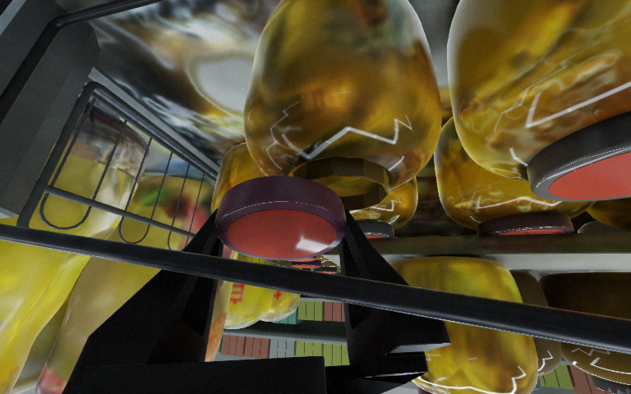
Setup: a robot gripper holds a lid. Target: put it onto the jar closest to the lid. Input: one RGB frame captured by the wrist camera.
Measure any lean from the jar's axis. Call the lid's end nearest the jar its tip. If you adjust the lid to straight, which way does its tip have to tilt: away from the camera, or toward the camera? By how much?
Toward the camera, 13.7 degrees
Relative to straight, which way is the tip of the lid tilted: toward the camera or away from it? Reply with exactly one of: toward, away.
away
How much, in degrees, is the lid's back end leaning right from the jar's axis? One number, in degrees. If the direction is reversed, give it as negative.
4.6
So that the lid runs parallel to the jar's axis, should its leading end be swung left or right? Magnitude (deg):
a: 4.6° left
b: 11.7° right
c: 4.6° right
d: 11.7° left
c
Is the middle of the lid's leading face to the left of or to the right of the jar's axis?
left
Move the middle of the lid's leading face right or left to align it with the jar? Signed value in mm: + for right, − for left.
34
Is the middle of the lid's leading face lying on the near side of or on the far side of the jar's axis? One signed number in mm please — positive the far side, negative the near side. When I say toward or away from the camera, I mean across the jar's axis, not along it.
-6
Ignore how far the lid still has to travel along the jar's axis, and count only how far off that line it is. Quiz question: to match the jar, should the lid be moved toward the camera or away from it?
Away from it
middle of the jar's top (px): (339, 196)
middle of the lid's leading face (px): (283, 215)
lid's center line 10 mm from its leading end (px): (283, 229)
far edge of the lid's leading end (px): (288, 241)
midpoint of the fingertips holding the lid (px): (283, 214)
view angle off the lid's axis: 58.7°
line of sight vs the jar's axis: 68.0°
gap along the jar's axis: 16 mm
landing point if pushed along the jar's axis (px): (285, 190)
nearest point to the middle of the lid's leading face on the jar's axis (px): (339, 220)
